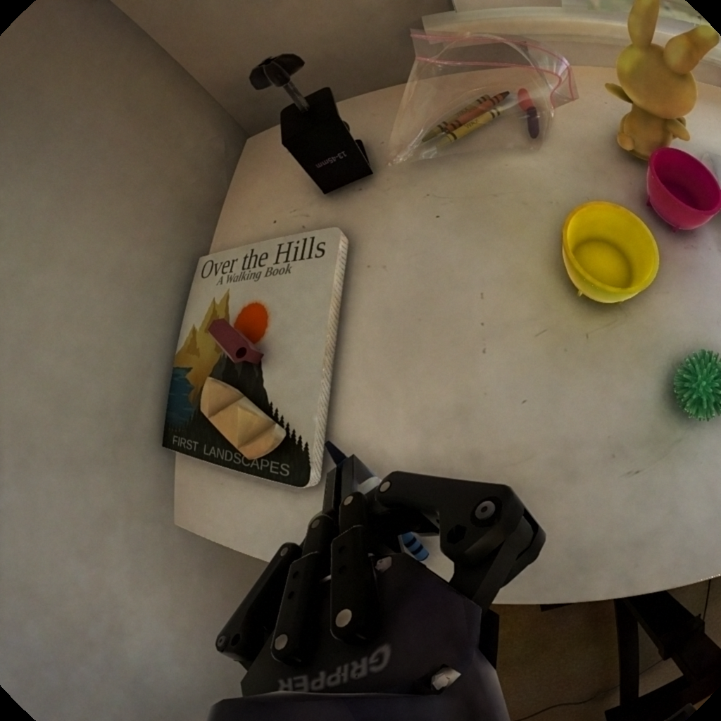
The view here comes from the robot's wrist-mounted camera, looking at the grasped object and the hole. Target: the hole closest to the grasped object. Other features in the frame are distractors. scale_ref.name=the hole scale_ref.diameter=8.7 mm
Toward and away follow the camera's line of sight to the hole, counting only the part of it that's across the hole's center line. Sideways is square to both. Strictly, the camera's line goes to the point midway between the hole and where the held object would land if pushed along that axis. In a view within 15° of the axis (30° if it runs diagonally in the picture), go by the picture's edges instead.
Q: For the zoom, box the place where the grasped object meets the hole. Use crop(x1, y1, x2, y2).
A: crop(170, 320, 340, 490)
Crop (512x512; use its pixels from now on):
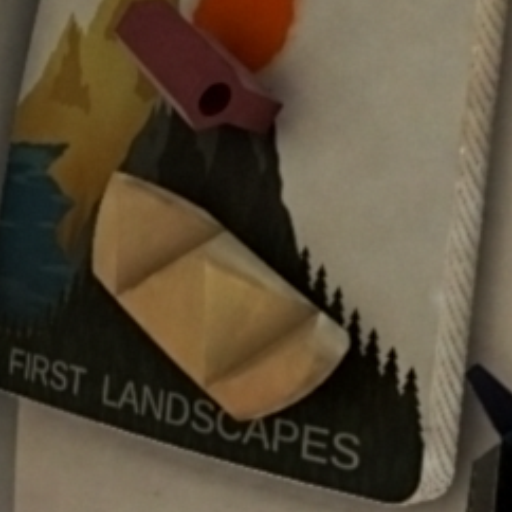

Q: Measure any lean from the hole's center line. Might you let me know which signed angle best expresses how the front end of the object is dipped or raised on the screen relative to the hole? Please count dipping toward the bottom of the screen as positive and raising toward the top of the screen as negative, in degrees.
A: -9°

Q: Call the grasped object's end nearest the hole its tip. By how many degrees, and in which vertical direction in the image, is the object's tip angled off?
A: 9° up

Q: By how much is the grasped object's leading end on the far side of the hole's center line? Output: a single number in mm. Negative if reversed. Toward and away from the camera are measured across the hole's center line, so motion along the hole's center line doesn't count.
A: -0.1

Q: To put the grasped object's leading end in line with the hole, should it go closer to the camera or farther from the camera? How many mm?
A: farther, 0.1 mm

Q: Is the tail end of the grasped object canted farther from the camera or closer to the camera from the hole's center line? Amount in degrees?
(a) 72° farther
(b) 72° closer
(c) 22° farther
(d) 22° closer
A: c

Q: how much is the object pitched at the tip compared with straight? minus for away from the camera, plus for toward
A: +22°

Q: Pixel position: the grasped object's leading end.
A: (470, 366)

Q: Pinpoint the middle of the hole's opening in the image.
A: (215, 99)

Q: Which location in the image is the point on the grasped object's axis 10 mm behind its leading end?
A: (505, 411)

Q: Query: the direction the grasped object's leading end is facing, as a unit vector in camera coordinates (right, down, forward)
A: [-0.62, -0.77, 0.12]

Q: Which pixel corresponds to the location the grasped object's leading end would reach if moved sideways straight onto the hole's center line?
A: (478, 358)

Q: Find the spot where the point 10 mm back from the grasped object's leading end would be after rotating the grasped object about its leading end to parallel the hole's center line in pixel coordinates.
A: (509, 403)

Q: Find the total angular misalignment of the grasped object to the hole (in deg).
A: 24°
